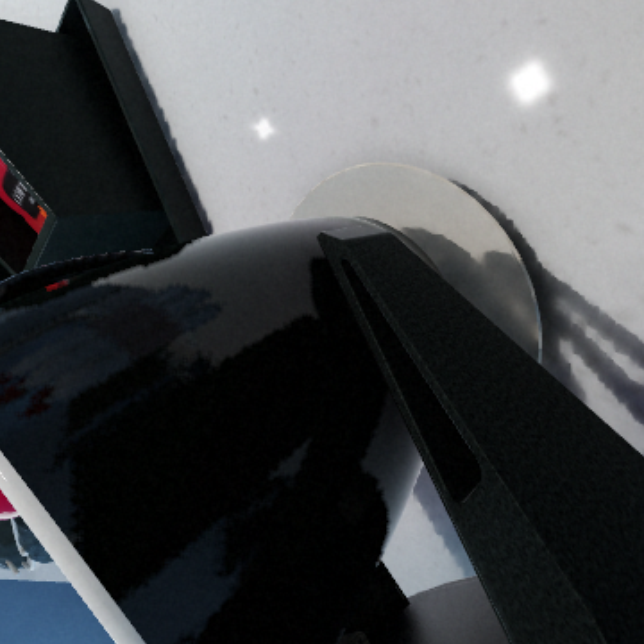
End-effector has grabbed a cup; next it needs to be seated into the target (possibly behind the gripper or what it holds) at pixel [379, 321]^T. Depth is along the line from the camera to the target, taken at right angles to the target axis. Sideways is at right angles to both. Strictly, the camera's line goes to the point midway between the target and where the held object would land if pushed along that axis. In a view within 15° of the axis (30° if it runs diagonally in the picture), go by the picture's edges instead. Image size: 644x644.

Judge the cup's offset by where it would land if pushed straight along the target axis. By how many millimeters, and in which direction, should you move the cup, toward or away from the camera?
11 mm away from the camera
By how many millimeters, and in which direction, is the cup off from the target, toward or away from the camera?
11 mm toward the camera
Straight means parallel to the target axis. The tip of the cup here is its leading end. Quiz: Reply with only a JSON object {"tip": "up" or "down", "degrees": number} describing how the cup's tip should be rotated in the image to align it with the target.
{"tip": "down", "degrees": 11}
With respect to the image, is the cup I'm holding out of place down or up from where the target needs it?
up
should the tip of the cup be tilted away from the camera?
yes
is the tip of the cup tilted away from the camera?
no
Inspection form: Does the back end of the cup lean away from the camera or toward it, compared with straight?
The back end leans 9° away from the camera.
